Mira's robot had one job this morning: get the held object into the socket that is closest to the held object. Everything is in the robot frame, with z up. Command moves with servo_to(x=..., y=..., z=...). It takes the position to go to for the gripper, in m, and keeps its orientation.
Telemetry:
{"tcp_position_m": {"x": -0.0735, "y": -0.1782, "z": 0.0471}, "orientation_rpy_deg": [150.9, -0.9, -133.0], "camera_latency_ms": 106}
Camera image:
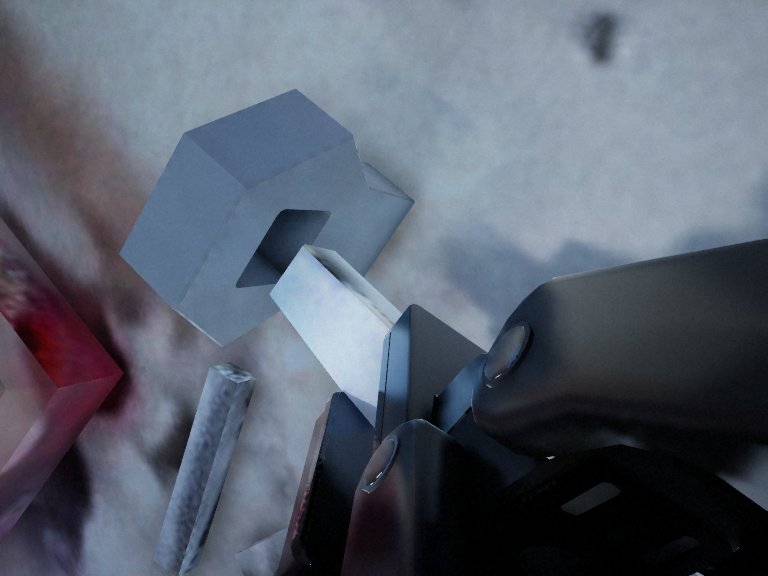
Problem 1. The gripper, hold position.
servo_to(x=-0.0735, y=-0.1782, z=0.0471)
